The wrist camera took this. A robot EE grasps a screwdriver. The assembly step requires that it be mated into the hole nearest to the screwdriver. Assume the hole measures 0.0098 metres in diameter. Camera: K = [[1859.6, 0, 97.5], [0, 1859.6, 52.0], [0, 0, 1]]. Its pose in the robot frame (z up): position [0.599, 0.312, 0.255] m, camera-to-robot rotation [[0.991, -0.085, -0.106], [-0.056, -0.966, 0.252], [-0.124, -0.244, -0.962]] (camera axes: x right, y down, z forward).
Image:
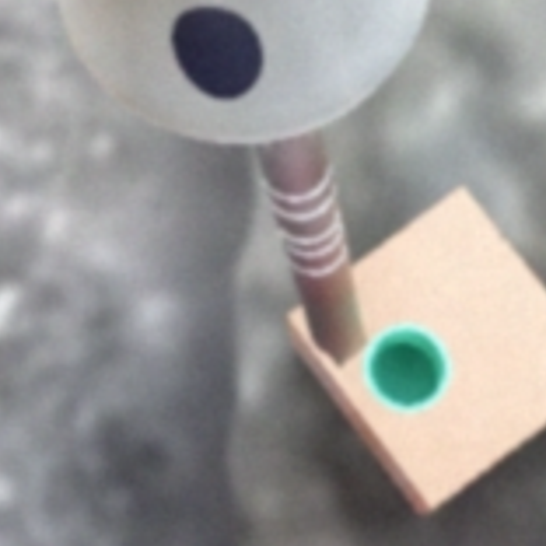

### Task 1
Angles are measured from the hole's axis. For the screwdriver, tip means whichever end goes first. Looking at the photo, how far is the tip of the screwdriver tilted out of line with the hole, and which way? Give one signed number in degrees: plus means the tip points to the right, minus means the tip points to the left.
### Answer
4°

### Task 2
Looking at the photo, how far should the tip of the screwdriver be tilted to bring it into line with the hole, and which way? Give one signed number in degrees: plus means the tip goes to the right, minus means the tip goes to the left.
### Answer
-4°

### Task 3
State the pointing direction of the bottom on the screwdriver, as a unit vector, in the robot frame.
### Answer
[0.05, -0.18, -0.98]

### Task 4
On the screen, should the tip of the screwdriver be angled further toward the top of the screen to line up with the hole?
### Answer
Yes

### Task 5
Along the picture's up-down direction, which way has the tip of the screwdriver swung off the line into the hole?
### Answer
Downward

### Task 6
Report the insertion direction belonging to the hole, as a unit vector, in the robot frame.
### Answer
[0.00, 0.00, -1.00]

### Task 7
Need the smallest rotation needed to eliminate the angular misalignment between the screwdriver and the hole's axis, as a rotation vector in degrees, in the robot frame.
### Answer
[10, 3, 0]

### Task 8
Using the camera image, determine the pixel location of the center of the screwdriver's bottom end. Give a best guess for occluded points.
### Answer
(344, 359)

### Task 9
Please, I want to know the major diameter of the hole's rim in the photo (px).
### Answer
77

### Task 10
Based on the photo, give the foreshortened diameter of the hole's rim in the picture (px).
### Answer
73

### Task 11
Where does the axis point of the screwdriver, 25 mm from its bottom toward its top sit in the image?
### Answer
(329, 300)

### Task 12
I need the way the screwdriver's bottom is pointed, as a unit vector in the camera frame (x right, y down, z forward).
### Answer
[0.18, 0.41, 0.89]

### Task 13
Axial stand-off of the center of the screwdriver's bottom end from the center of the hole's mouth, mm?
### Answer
Unclear when looking along the axis: roughly 6 to 32 mm. A side view would help.

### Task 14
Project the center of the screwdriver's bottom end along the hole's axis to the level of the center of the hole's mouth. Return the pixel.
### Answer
(343, 371)

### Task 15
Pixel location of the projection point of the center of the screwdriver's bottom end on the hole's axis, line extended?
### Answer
(412, 355)
